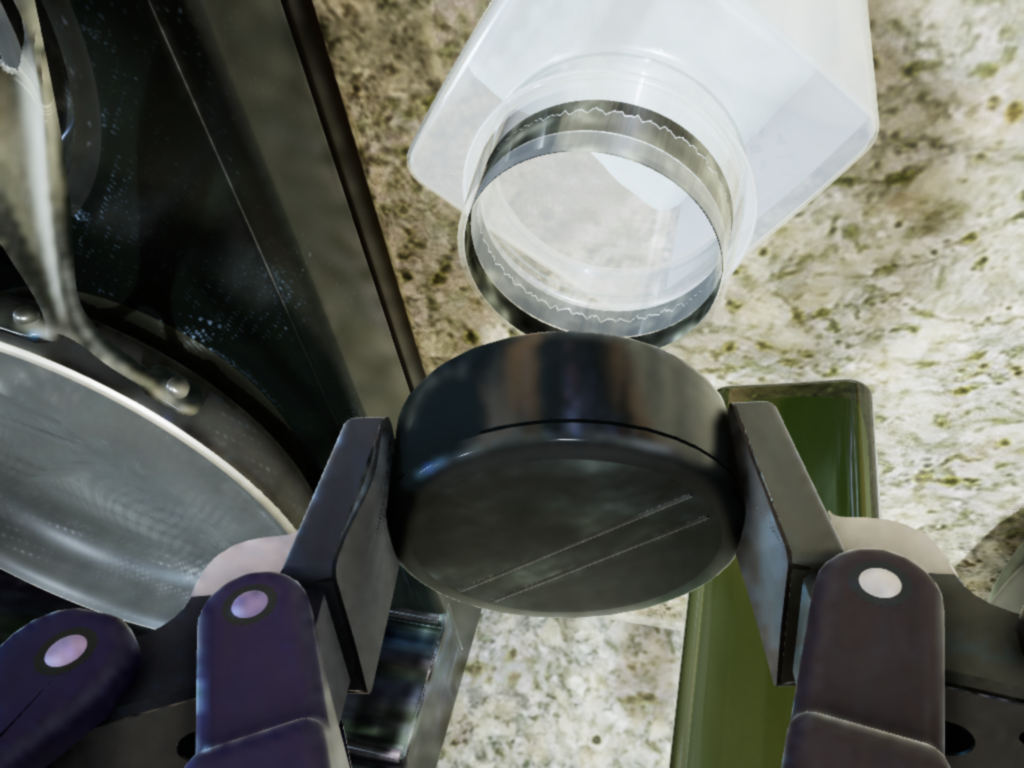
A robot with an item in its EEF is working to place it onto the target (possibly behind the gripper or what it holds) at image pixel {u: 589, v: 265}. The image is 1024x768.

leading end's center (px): (561, 442)
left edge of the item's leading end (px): (396, 428)
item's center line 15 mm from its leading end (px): (563, 520)
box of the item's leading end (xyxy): [398, 328, 729, 525]
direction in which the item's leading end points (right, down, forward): [0.02, -0.77, 0.64]
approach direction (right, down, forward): [0.24, -0.73, 0.64]
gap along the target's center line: 0.029 m
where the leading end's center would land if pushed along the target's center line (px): (592, 322)
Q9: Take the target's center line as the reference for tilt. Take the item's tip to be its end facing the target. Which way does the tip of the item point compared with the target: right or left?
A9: Left
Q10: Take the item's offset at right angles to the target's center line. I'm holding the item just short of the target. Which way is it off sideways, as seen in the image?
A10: Right.
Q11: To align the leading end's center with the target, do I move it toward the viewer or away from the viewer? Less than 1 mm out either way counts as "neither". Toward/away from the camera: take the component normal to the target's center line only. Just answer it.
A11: toward
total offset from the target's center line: 0.014 m
